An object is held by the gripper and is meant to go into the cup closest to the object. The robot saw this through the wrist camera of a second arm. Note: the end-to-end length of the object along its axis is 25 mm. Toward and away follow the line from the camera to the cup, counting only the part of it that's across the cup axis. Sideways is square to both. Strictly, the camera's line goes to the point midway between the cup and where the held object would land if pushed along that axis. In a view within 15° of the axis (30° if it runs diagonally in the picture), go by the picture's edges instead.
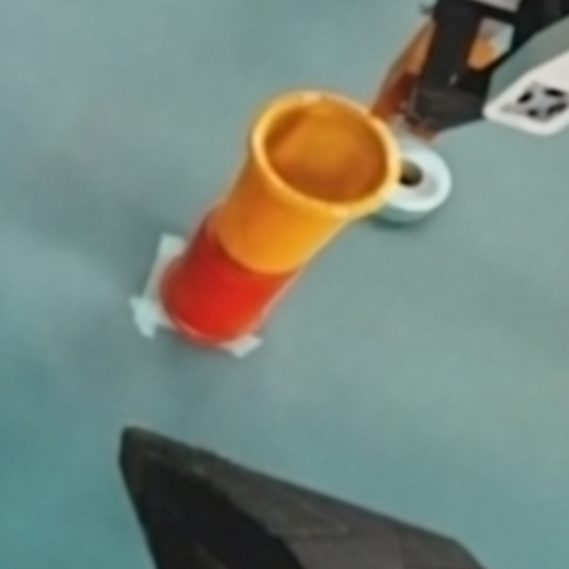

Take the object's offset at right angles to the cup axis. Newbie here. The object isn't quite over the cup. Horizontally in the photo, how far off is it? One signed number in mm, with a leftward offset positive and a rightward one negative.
-14 mm
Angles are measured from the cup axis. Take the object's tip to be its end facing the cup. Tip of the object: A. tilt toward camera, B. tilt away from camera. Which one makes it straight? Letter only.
A
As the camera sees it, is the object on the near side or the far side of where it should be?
the far side
